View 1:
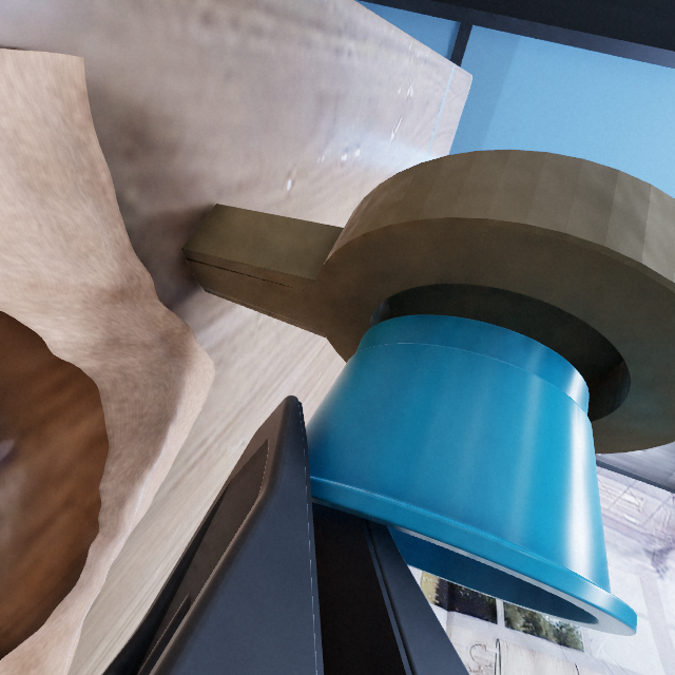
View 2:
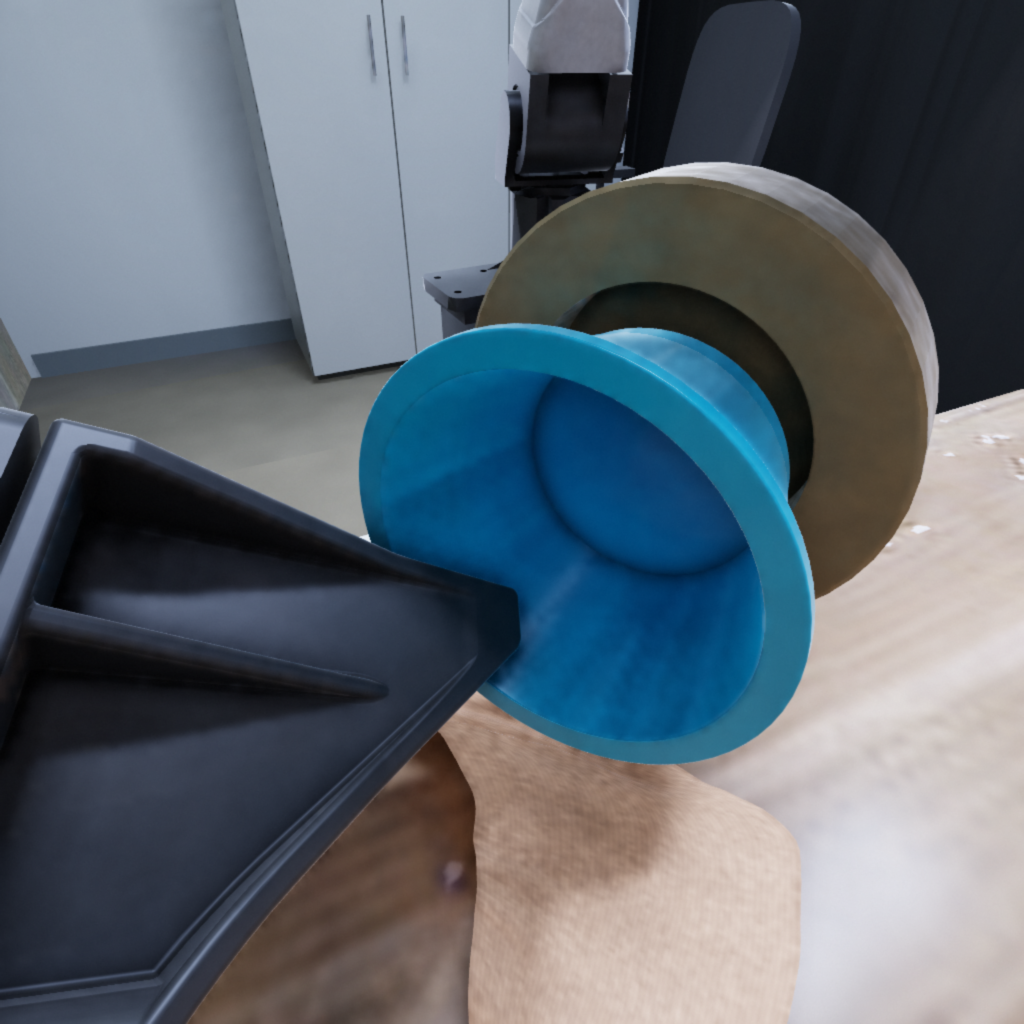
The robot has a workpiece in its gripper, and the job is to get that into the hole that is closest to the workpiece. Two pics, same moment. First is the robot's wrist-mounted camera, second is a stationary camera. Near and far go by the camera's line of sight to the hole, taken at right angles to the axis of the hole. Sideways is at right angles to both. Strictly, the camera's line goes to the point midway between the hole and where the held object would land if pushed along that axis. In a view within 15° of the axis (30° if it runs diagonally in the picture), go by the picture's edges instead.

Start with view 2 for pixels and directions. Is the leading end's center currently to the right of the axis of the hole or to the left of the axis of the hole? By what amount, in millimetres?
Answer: Right, 2.9 mm

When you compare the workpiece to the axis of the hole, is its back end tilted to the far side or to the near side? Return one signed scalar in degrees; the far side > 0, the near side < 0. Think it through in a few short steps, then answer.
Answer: Leading end at (645, 463)
30 mm back along its center line: (577, 536)
If it were straight, that would be at (572, 542)
The difference has a component of 7.1 px to the near side
At about 4.08 px/mm, that's 7.1 / 4.08 = 1.7 mm
Its back end leans asin(1.7 / 30) = 3° that way, so its leading end points to the far side
Answer: -3

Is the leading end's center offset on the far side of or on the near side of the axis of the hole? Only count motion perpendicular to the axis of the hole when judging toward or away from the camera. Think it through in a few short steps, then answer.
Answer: View 2: leading end at (645, 463), hole at (650, 436)
View 1: leading end at (463, 378), hole at (484, 366)
Let g be the gap along the axis, d the offset away from view 2's camera, and s the offset to the right in view 2
s ≈ 2.9 mm
In view 2 it looks 4.6 mm out along the axis: 0.57 g + 0.82 d - 0.02 s = 4.6
In view 1 it looks 4.3 mm out along the axis: 0.87 g - 0.3 d + 0.4 s = 4.3
Solving: g = 4.5 mm, d = 2.6 mm
Answer: Far side
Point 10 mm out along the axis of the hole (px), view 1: (473, 401)
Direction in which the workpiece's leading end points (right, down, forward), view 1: [0.35, -0.83, 0.43]
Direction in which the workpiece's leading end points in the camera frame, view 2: [0.53, -0.47, 0.70]
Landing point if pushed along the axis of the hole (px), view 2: (654, 453)
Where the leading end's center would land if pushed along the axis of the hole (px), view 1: (468, 363)

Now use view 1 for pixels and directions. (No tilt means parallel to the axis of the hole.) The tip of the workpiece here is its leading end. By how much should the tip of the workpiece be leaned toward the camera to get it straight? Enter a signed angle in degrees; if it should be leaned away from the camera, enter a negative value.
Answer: -2°

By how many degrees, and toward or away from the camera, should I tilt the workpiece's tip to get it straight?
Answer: 2 degrees, away from the camera.
